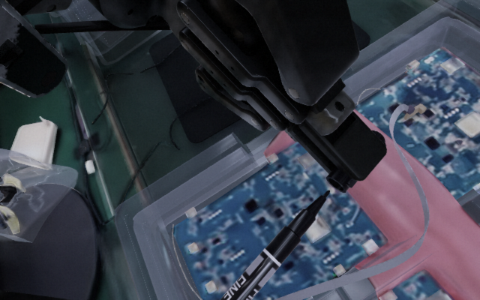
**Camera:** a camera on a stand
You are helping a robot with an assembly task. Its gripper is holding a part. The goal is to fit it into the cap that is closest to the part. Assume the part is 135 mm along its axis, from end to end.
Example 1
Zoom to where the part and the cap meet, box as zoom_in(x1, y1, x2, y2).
zoom_in(270, 160, 370, 260)
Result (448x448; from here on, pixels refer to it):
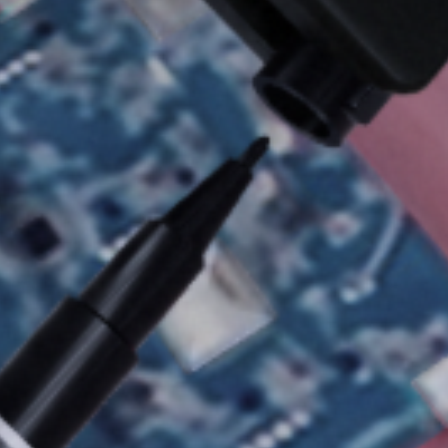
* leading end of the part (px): (267, 137)
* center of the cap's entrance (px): (296, 110)
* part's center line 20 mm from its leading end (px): (143, 280)
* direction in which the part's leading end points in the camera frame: [0.68, -0.71, 0.18]
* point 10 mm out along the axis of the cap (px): (234, 180)
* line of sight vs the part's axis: 74°
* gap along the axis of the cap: 3.7 mm
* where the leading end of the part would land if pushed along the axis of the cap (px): (289, 112)
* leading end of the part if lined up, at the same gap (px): (273, 136)

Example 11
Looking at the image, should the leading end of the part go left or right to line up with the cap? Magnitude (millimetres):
0.4 mm right

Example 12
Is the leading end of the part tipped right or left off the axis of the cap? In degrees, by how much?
1° left
